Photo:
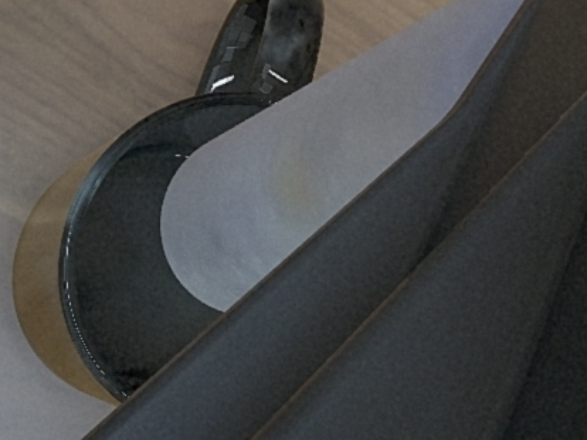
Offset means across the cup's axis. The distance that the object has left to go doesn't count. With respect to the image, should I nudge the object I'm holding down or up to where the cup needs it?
down
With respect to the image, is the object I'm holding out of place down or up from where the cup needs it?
up
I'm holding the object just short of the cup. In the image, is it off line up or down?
up
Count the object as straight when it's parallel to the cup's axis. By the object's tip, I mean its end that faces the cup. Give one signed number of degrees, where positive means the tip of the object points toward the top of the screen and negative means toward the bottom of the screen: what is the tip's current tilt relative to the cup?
-1.8
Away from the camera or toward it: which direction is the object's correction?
Away from the camera.
